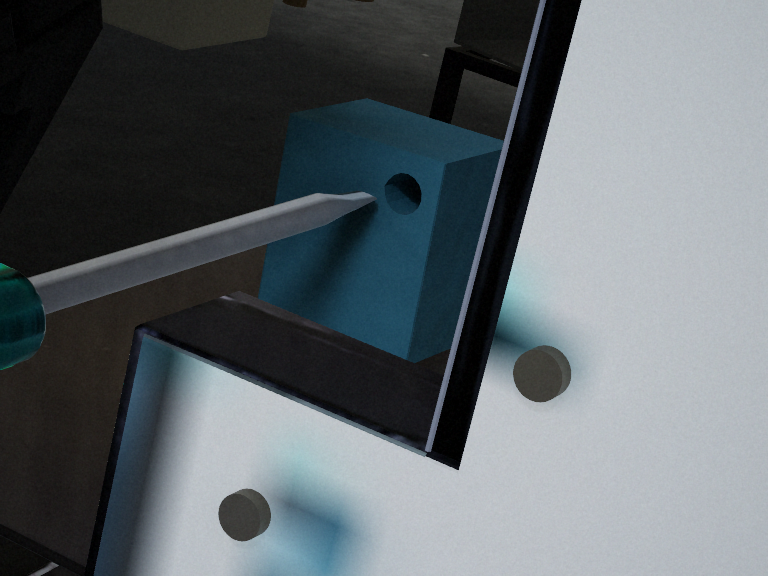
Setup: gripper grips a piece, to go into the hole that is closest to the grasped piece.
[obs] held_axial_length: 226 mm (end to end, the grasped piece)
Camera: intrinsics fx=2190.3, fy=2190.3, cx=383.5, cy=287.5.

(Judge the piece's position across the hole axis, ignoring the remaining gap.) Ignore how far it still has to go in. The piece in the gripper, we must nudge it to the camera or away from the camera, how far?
To the camera, 7.7 mm.
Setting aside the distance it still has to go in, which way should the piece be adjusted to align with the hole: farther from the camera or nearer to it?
Nearer
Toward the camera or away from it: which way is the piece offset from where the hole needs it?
Away
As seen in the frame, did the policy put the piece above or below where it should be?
Above
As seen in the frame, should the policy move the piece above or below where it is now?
Below
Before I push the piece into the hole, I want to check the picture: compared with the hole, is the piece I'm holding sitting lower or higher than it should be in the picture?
higher
